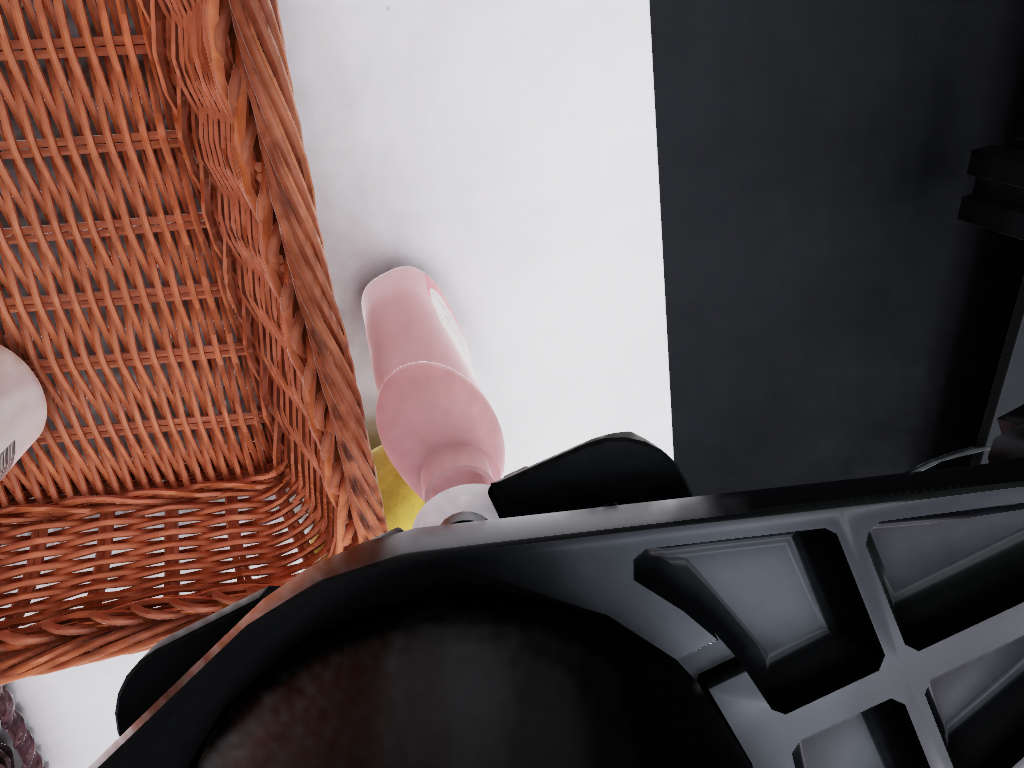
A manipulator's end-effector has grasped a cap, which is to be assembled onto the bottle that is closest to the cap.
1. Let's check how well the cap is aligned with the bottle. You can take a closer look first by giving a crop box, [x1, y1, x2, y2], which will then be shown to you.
[370, 420, 550, 600]
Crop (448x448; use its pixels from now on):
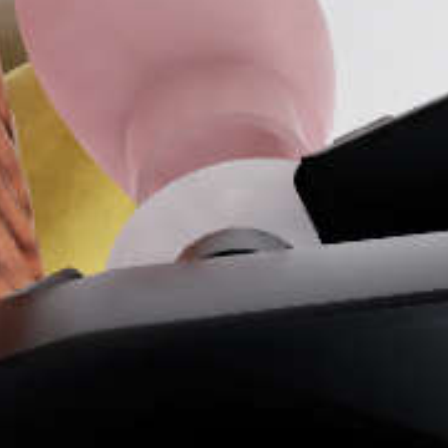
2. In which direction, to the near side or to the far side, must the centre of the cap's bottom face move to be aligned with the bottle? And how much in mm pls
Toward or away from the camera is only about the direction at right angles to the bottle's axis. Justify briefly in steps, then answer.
Leading end at (248, 273), bottle at (225, 184)
Gap along the axis ≈ 14.6 mm
Pushed straight on, it lands at (224, 180)
Its miss has a component of 4.5 px to the near side
Scale that way ≈ 7.3 px/mm
Offset = 4.5 / 7.3 = 0.6 mm
Answer: 0.6 mm to the far side
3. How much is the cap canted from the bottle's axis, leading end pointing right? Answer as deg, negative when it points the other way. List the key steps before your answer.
Leading end at (248, 273)
10 mm back along its center line: (260, 342)
If it were straight, that would be at (267, 346)
The difference has a component of 5.7 px left
At about 10.9 px/mm, that's 5.7 / 10.9 = 0.5 mm
Its rear end leans asin(0.5 / 10) = 3° that way, so its leading end points right
Answer: 3
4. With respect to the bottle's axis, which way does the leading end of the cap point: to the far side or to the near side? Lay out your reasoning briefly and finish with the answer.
If it were straight, the cap would be seen about 43° from end-on
It's seen about 39° from end-on
Its rear end leans 43 - 39 = 4° to the near side, so its leading end points to the far side
Answer: far side
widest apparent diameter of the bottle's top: 182 px
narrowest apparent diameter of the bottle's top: 138 px
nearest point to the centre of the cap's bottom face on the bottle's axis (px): (249, 278)
